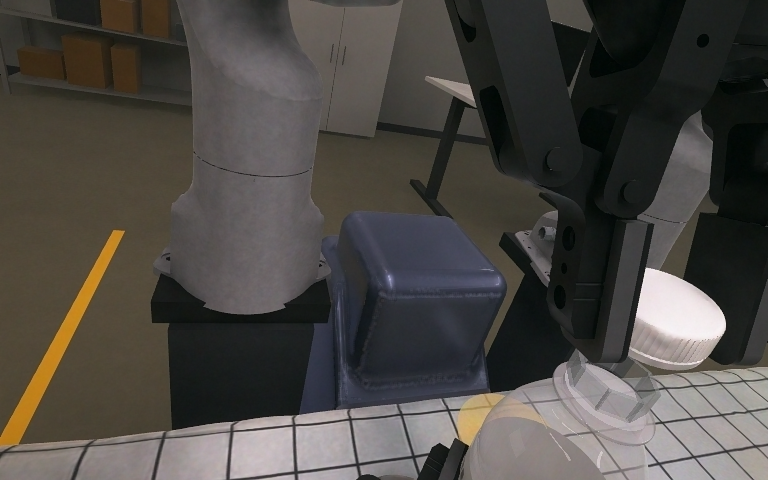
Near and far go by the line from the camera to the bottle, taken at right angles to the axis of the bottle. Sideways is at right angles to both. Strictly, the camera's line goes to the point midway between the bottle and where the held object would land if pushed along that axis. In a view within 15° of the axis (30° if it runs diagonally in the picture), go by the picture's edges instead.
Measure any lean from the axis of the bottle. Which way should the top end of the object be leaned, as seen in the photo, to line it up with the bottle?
Right
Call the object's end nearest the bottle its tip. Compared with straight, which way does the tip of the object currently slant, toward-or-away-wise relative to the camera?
Away from the camera
